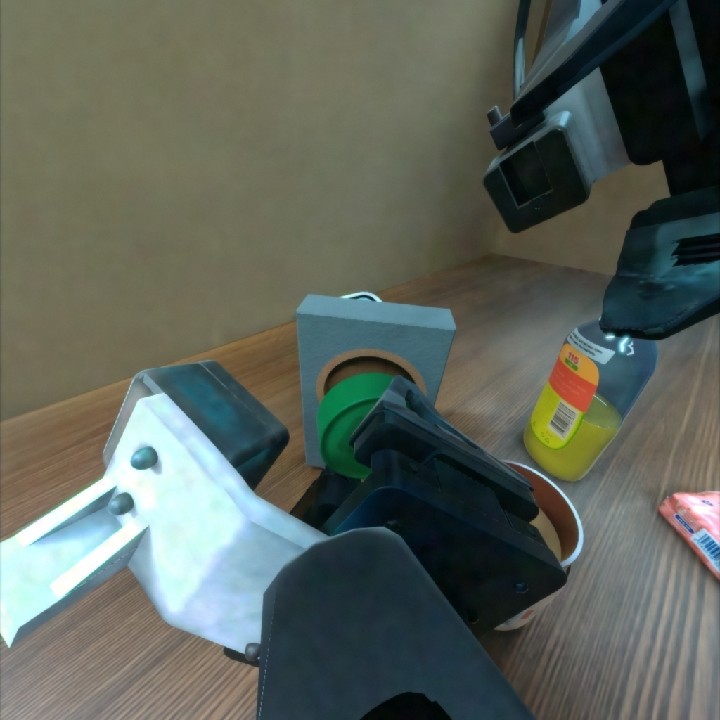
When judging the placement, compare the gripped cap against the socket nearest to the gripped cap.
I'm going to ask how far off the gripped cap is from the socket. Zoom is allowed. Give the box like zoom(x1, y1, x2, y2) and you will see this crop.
zoom(280, 310, 480, 510)
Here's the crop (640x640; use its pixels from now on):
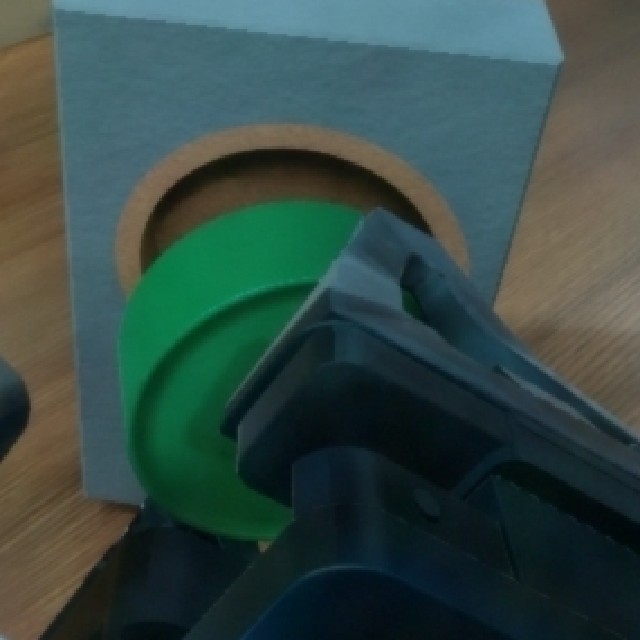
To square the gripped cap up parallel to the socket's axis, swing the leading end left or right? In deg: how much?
16° right
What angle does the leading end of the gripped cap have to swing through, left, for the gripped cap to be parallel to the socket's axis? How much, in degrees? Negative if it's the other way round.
-16
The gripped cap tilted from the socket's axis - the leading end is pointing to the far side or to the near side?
far side
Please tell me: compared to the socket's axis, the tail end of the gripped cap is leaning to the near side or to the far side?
near side
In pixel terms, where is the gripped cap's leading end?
[279, 337]
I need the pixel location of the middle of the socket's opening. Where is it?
[288, 275]
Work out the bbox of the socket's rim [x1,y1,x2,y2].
[140, 148, 441, 381]
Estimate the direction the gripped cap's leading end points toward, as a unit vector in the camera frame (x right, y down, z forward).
[-0.17, -0.48, 0.86]
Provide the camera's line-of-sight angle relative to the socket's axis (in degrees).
41
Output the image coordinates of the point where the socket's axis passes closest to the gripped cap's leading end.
[280, 337]
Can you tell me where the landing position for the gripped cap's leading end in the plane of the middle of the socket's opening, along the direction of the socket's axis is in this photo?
[288, 275]
